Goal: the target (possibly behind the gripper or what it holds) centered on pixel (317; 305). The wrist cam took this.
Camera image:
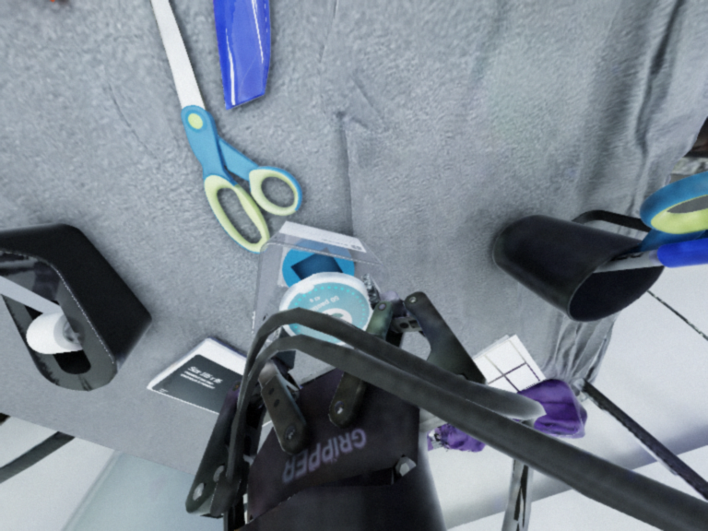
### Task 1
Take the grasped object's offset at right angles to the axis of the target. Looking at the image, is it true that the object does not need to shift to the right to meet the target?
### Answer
Yes
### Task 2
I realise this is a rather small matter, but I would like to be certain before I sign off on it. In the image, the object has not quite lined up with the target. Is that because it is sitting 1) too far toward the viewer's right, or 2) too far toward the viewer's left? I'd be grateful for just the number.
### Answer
1
